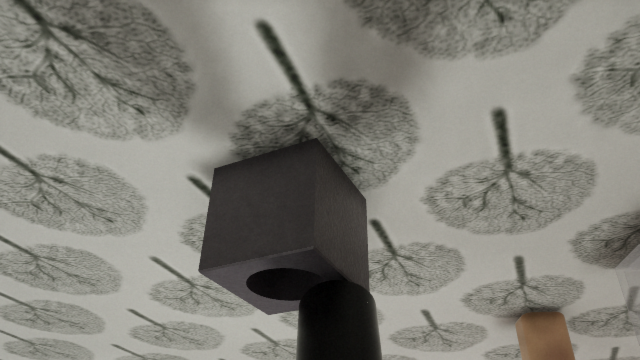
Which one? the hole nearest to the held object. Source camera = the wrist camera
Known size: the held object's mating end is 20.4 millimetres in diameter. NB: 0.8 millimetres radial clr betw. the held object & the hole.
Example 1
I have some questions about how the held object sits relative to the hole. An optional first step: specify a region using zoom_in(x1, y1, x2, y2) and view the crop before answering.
zoom_in(220, 50, 530, 360)
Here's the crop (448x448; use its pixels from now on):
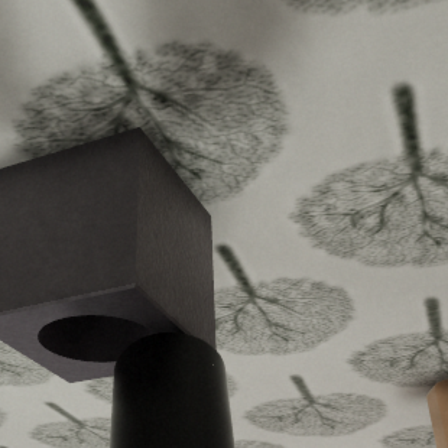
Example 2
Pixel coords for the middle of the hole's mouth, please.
(97, 340)
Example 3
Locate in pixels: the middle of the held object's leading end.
(169, 374)
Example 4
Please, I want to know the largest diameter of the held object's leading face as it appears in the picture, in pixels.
112 px
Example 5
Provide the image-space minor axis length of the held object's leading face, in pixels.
82 px
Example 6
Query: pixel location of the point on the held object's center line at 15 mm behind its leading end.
(171, 440)
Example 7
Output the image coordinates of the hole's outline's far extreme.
(98, 362)
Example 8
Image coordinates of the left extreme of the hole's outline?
(37, 338)
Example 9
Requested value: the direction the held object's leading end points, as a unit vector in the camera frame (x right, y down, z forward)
[0.01, -0.51, 0.86]
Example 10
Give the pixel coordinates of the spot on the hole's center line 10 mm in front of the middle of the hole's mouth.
(94, 392)
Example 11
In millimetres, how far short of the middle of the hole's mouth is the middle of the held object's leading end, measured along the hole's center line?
6 mm
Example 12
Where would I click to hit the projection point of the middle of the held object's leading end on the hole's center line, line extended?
(95, 371)
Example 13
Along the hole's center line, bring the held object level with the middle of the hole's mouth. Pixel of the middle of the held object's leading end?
(169, 343)
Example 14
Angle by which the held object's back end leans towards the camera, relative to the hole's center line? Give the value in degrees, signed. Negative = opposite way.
25
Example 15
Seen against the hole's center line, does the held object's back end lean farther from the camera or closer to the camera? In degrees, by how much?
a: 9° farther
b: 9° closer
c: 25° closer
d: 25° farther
c
